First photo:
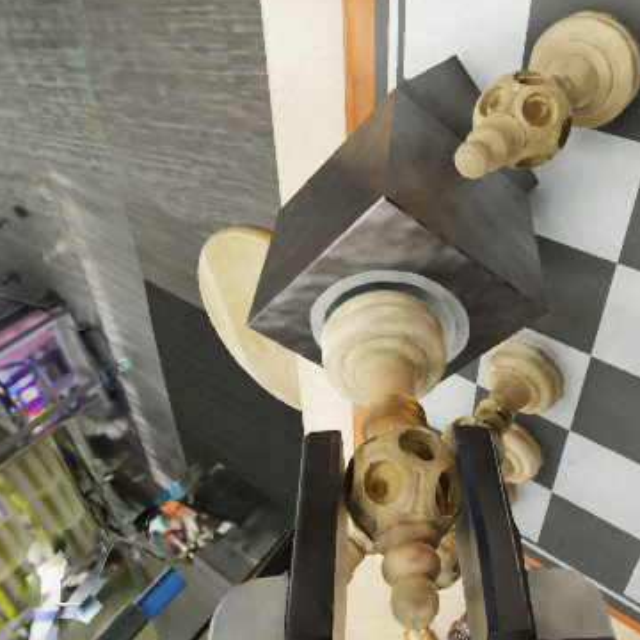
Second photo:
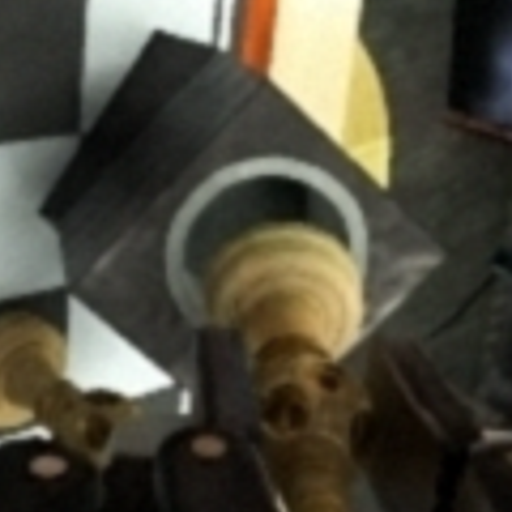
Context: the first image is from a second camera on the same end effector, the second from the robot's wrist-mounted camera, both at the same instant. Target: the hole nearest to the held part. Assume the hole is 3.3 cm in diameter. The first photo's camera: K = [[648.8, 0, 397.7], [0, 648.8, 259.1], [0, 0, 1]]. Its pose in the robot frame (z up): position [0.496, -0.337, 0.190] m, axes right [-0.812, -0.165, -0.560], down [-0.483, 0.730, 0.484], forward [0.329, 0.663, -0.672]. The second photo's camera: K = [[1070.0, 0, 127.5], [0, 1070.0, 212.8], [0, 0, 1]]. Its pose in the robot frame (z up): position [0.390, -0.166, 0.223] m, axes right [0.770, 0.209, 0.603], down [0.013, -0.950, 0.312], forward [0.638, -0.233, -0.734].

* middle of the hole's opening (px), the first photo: [389, 328]
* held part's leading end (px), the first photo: [382, 336]
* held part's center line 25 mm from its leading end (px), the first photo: [390, 412]
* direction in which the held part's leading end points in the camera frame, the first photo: [-0.09, -0.53, 0.84]
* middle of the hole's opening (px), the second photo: [267, 257]
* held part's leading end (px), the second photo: [280, 287]
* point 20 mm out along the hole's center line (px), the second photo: [293, 291]
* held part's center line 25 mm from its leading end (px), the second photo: [295, 358]
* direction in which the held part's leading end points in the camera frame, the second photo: [0.04, -0.41, 0.91]
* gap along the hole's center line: 6 mm
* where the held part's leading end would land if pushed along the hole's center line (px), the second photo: [273, 277]
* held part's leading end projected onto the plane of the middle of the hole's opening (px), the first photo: [383, 317]
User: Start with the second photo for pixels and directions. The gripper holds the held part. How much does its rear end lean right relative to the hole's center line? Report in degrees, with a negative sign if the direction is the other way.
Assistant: -8
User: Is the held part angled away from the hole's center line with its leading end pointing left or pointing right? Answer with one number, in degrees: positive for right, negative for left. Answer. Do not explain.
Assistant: +8
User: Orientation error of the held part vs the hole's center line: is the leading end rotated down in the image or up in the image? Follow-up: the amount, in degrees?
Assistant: 9° up
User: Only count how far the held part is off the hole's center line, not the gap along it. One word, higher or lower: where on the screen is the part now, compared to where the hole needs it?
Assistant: lower
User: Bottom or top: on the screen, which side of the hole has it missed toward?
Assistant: bottom
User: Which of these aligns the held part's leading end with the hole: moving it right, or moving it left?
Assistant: left
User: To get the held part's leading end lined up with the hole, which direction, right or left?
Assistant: left
